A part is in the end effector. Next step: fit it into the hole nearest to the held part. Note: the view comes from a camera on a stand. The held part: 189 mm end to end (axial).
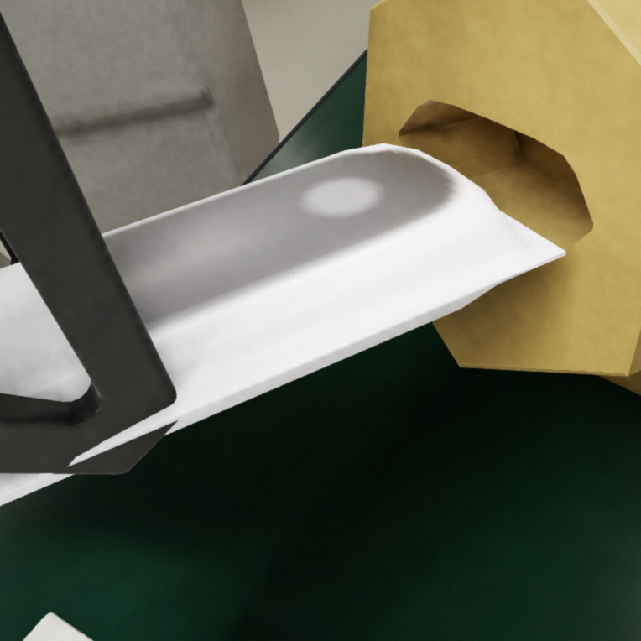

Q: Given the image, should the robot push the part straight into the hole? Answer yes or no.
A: No. Swing the part's back end 4 degrees up in the image and 9 degrees closer to the camera, pivoting on its leading end. Move the part 0.0034 m up in the image. Then slide it straight in.
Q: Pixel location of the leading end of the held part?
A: (474, 196)
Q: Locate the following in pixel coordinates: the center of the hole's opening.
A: (484, 175)
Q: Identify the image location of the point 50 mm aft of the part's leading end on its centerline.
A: (249, 282)
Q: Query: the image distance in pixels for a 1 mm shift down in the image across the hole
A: 5.0
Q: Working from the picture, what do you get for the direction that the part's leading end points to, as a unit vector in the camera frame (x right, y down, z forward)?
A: [0.88, -0.36, 0.30]
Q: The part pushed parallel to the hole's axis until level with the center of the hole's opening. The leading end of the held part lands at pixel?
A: (490, 191)
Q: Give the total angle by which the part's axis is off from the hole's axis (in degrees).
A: 10 degrees
